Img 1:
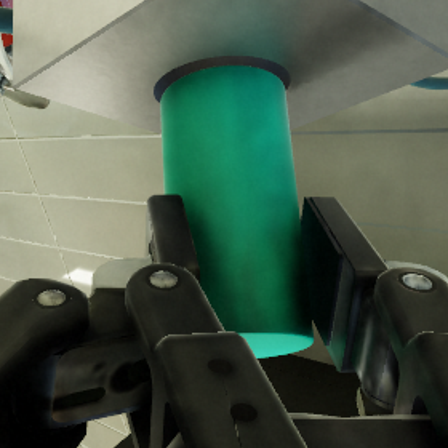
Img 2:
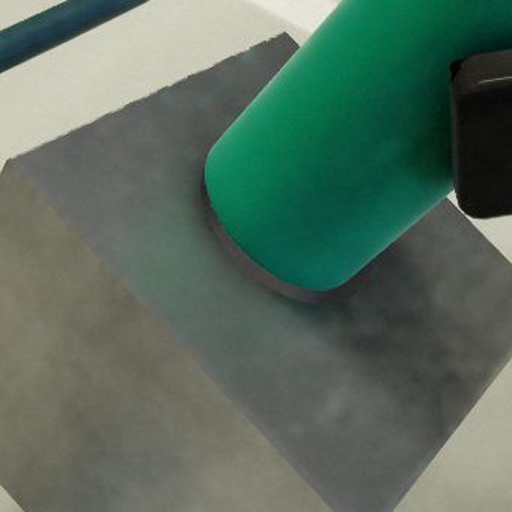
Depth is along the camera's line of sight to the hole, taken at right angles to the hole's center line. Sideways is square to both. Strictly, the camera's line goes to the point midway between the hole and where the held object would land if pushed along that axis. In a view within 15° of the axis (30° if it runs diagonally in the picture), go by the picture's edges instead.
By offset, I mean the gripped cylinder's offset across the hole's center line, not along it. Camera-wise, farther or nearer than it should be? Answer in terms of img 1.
Farther

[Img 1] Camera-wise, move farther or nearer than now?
Nearer

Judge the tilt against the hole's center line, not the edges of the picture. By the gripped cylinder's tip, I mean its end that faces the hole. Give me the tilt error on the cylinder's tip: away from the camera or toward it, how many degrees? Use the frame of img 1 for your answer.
Away from the camera, 5°

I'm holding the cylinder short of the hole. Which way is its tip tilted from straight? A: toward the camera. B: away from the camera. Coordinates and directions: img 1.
B

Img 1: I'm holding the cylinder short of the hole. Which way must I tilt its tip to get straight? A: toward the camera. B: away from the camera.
A
